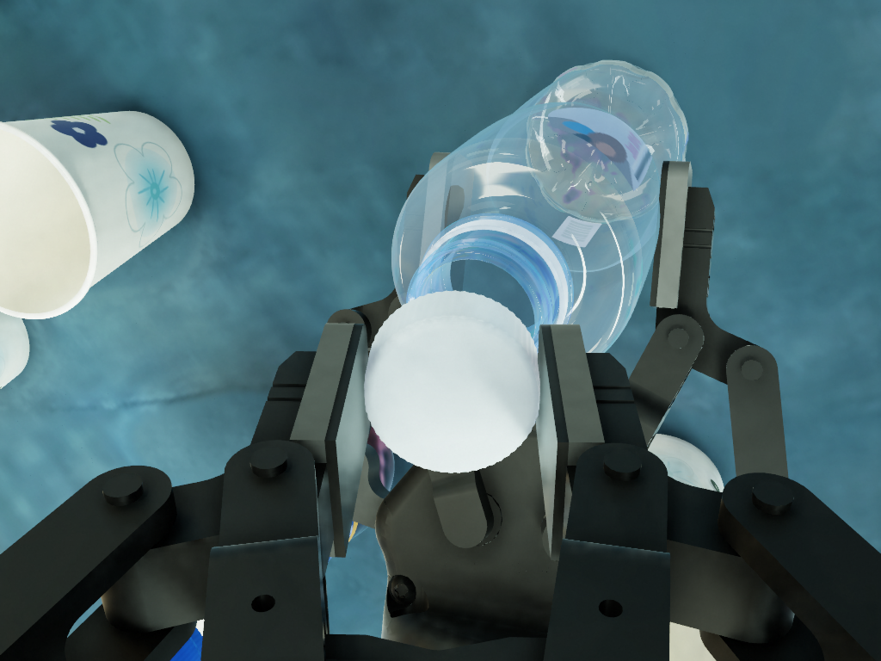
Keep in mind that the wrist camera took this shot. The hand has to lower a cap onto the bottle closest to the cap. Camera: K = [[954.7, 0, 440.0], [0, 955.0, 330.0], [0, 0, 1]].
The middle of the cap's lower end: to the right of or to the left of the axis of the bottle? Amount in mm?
0 mm
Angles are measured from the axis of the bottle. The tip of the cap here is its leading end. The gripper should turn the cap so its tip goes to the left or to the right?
So the tip goes to the right.
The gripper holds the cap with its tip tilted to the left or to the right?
The tip is tilted to the left.
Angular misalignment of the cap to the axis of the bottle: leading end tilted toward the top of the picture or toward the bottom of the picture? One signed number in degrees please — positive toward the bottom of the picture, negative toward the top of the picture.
-1
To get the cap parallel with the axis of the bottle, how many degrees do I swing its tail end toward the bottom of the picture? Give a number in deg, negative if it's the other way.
-1
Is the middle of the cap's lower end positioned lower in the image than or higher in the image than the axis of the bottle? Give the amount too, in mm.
lower, 6 mm
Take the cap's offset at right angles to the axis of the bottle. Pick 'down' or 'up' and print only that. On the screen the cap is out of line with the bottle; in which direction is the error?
down
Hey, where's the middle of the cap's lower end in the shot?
[453, 369]
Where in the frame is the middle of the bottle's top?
[473, 319]
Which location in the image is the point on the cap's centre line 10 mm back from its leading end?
[451, 394]
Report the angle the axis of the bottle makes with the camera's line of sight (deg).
27°
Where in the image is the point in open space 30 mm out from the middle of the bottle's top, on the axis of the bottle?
[424, 384]
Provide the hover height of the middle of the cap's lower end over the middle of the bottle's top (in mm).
12 mm
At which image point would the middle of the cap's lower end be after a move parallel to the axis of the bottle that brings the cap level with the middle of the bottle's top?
[470, 345]
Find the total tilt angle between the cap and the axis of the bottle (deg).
15°
